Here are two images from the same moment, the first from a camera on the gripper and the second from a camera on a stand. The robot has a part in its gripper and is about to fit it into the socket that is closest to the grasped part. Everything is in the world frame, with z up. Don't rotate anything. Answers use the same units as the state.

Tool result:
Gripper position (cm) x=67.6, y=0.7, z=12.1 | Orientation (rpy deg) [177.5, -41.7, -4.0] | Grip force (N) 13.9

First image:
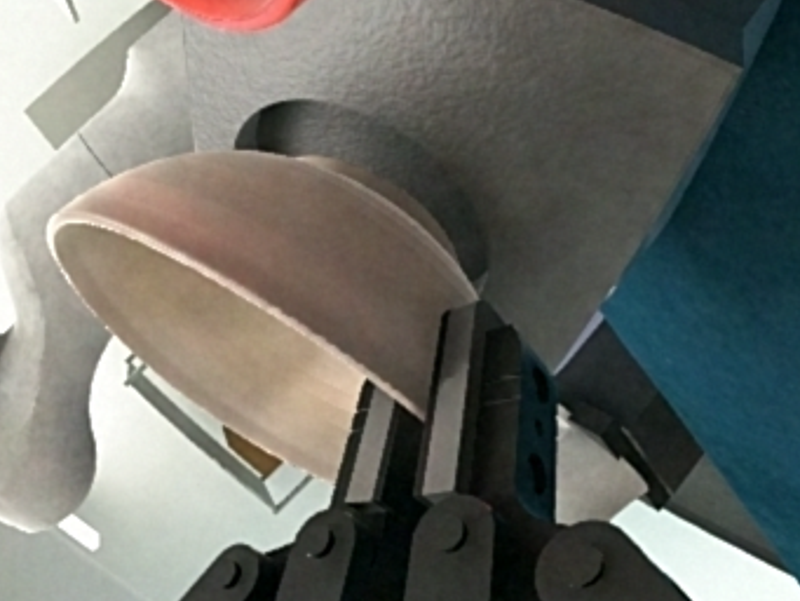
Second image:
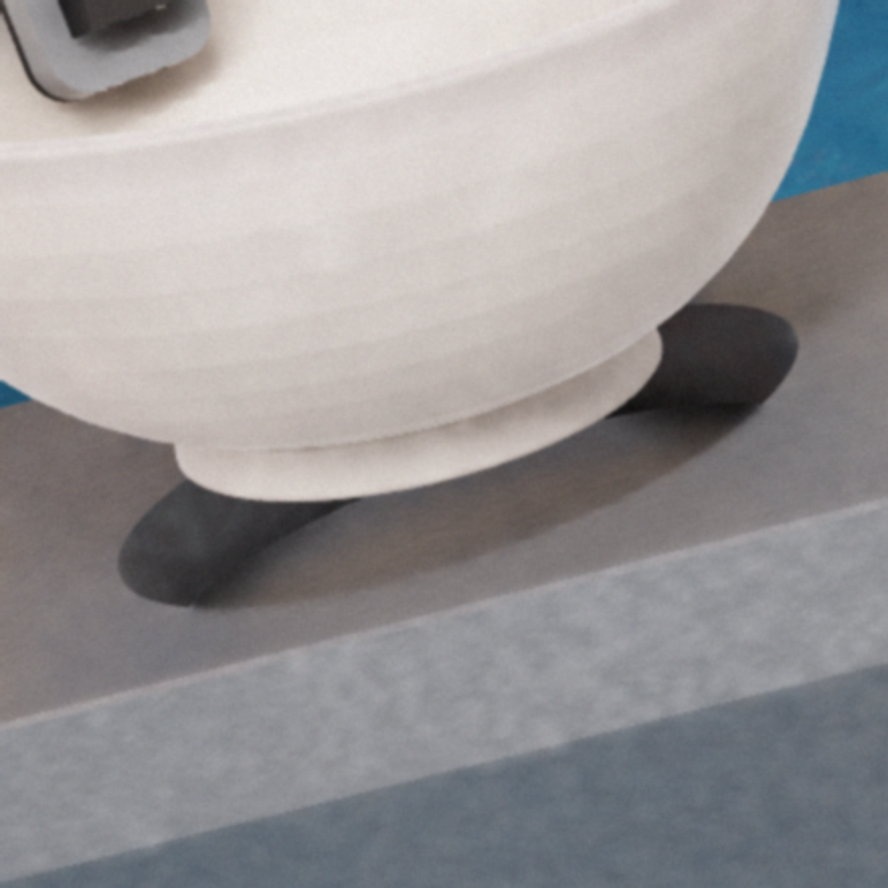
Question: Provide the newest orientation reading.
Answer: [177.5, -41.7, -4.0]

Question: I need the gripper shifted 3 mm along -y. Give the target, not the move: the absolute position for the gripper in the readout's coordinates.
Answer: x=67.6, y=0.4, z=12.1
